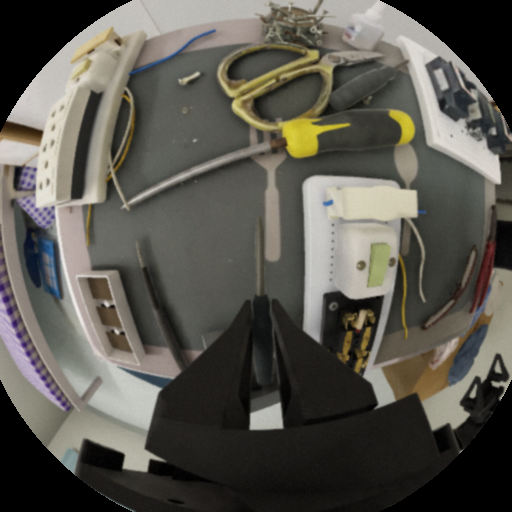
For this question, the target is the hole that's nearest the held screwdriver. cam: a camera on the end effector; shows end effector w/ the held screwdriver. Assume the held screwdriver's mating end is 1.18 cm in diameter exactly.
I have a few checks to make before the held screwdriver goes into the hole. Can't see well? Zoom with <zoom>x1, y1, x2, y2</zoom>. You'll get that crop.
<zoom>230, 310, 330, 410</zoom>
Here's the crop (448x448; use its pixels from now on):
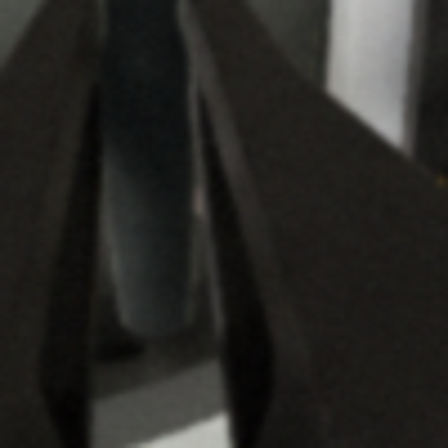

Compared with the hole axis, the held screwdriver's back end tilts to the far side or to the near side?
Far side

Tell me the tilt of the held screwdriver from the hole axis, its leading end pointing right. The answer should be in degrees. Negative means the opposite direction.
-0.3

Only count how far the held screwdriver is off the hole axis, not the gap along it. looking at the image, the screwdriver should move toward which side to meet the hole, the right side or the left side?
the left side
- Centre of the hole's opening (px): [111, 328]
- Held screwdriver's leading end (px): [156, 323]
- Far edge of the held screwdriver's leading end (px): [154, 303]
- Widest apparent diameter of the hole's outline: 92 px
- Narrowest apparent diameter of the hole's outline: 67 px
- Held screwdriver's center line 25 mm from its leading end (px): [152, 195]
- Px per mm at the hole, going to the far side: 4.8
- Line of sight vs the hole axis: 38.6°
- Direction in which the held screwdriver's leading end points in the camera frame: [0.05, 0.99, 0.10]
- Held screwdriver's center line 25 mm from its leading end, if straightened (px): [152, 212]
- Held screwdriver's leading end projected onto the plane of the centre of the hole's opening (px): [156, 326]
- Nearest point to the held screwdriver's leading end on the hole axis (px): [110, 325]
